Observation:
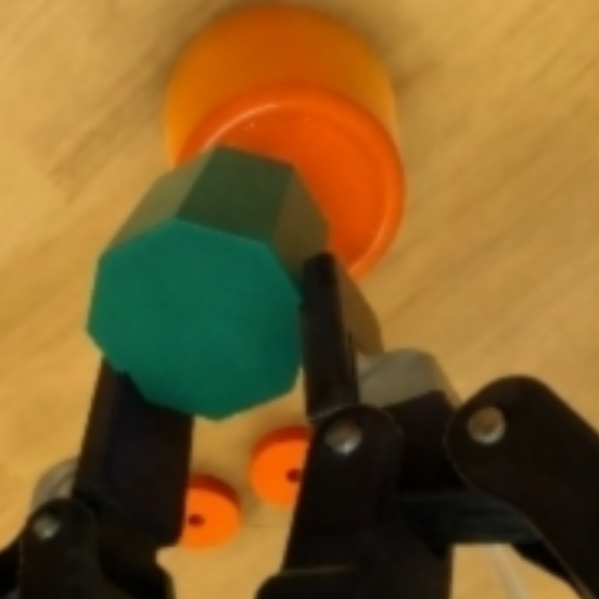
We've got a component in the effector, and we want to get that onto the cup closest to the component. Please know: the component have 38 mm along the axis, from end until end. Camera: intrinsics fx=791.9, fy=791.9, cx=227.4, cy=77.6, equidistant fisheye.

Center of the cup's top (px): (289, 205)
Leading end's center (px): (235, 233)
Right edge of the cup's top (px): (398, 201)
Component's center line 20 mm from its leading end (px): (217, 277)
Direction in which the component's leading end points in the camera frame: [0.17, -0.23, 0.96]
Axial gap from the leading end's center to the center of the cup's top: 23 mm
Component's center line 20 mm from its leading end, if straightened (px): (232, 274)
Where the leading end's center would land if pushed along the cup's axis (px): (237, 197)
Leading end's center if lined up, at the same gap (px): (294, 242)
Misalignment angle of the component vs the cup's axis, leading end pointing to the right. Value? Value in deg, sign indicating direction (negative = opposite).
8
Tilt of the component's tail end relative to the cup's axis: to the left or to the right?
Left
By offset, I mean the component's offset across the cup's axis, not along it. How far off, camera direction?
2 mm too close to the camera.
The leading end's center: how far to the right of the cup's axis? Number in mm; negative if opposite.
-12
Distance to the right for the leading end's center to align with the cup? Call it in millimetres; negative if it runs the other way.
12
